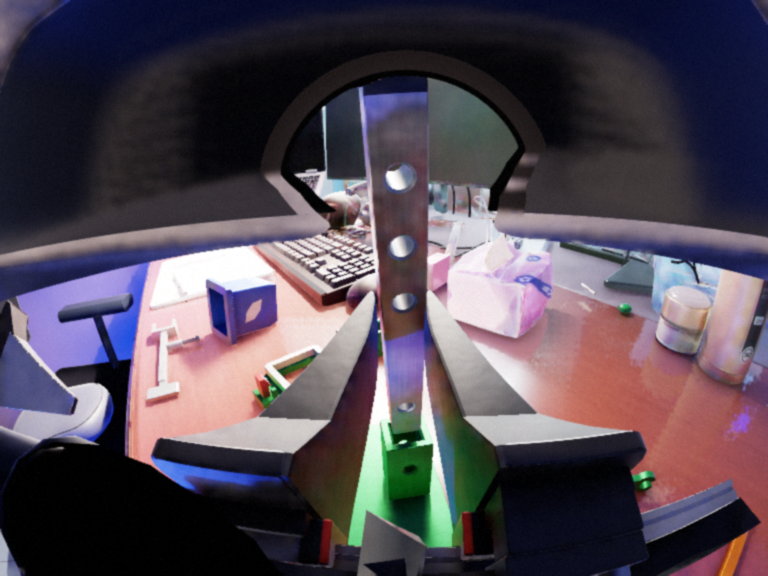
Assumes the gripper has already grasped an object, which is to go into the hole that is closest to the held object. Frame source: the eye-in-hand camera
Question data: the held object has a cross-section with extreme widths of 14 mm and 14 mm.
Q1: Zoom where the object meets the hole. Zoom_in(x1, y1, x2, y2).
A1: zoom_in(340, 330, 480, 470)
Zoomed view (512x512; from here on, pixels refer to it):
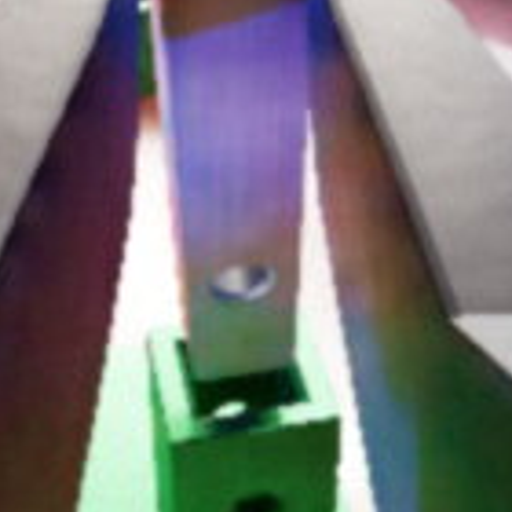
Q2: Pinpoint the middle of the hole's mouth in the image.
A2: (240, 370)
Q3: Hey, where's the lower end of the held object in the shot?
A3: (235, 337)
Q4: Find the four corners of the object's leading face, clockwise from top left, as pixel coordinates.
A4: (182, 304), (273, 290), (290, 369), (196, 385)
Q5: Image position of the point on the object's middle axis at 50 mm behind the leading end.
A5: (229, 123)
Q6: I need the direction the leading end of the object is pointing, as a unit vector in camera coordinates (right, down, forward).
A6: [0.06, 0.76, 0.65]
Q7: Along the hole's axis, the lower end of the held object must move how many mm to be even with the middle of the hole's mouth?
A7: 7.0 mm
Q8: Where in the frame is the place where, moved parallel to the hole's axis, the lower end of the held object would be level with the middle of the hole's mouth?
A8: (235, 371)
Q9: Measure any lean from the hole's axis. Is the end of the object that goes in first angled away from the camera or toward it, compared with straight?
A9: away
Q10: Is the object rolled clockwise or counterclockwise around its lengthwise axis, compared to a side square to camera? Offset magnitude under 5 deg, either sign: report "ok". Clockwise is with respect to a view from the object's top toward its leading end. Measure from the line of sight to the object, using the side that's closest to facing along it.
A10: counterclockwise
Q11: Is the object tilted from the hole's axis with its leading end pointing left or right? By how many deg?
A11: 0 deg
